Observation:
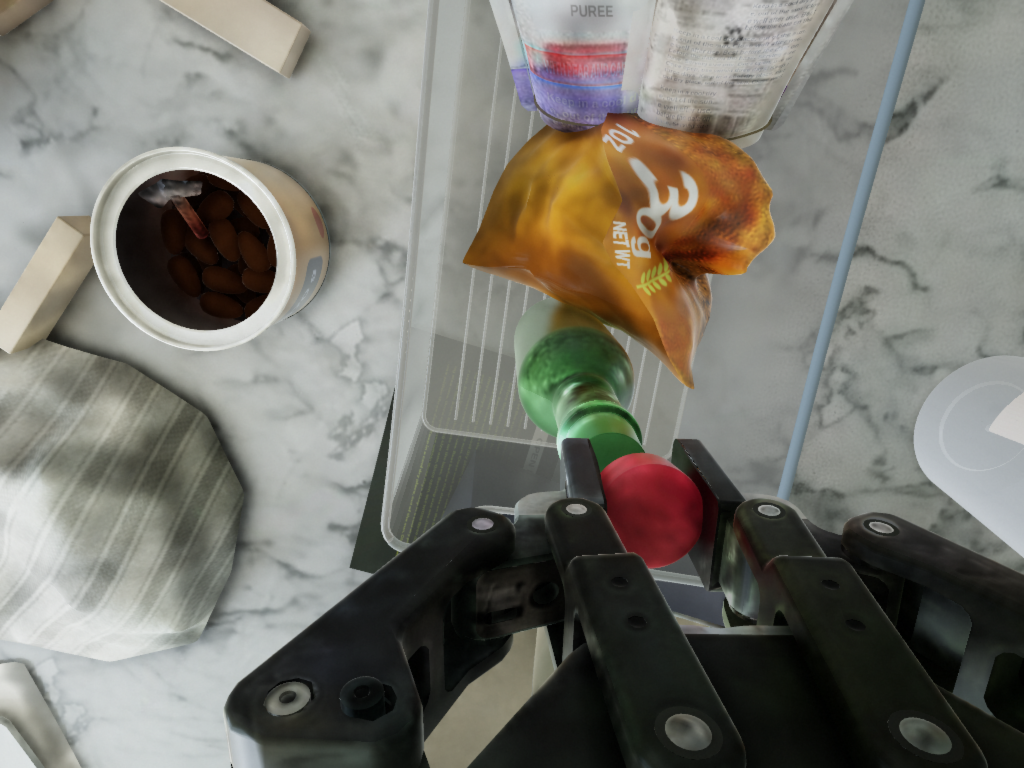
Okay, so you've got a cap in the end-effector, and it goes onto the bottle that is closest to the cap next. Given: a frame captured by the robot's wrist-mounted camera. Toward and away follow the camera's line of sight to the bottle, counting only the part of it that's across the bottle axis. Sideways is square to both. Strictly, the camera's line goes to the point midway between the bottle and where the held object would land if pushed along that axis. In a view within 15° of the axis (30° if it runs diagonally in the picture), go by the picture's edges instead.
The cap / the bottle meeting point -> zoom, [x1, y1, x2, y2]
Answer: [510, 390, 710, 590]
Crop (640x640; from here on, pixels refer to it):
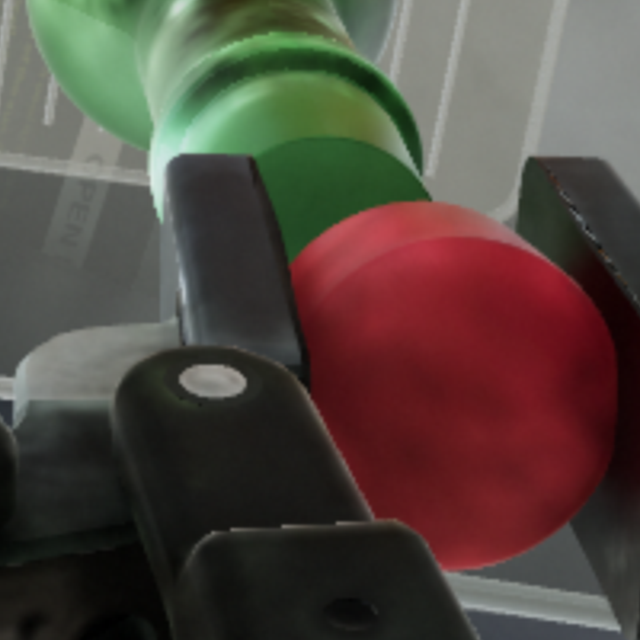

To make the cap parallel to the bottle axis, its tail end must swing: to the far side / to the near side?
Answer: Far side

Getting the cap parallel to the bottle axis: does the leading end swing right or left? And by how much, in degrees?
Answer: Right, 4.9°

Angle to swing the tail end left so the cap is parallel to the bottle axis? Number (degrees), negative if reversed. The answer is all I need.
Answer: 4.9

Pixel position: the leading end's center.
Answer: [413, 355]

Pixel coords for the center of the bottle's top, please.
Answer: [320, 252]

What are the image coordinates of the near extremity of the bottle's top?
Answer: [273, 146]

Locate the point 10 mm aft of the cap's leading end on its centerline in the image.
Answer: [445, 394]

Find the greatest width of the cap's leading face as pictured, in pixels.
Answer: 320 px

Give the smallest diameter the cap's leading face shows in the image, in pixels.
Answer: 302 px

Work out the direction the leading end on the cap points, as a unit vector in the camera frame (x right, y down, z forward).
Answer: [-0.03, -0.10, 0.99]

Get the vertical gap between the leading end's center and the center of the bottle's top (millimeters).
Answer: 22.2 mm

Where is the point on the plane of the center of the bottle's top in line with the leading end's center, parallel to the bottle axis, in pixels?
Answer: [360, 241]

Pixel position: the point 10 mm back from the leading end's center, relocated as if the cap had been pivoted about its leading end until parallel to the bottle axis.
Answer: [442, 417]
